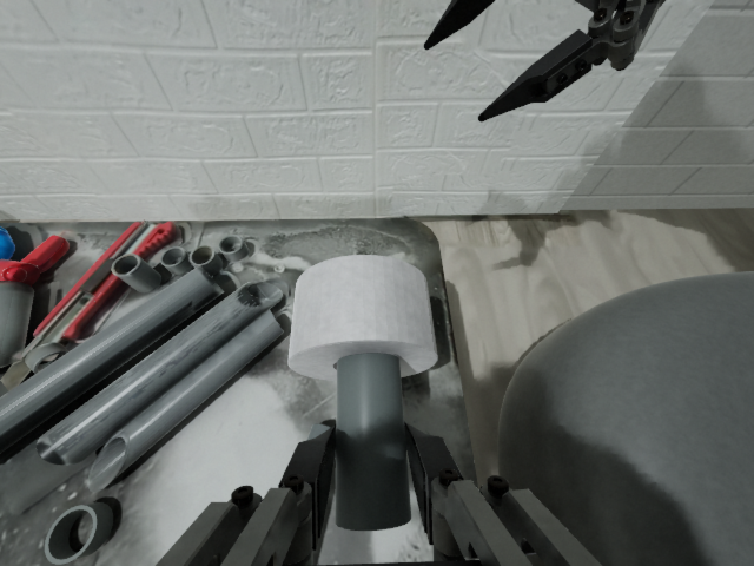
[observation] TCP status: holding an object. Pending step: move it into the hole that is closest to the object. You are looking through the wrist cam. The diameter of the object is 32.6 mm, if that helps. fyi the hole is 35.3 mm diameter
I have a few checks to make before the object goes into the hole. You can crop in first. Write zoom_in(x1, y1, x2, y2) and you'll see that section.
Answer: zoom_in(230, 236, 560, 566)
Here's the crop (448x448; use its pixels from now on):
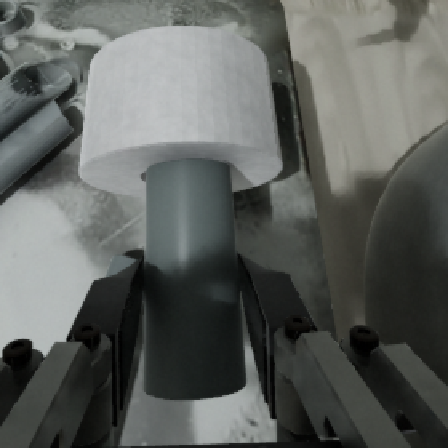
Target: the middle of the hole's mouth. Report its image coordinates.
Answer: [182, 176]
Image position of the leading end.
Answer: [188, 168]
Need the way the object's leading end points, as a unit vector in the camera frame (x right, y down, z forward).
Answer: [-0.04, -0.90, 0.44]
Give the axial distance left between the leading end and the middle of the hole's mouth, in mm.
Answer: 1.3 mm
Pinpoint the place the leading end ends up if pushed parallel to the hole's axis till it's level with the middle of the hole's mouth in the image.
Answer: [188, 165]
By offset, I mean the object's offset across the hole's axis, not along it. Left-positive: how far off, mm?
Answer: -2.5 mm
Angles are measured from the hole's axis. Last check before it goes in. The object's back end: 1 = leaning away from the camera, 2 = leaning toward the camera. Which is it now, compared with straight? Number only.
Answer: 1
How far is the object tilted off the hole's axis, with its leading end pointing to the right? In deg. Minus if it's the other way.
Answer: 0
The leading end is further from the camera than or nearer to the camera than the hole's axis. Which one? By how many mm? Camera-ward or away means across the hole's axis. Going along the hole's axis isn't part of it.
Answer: Hard to tell from this view: probably between 22.0 mm nearer and 10.0 mm nearer. I'd look again from closer, or from another side.
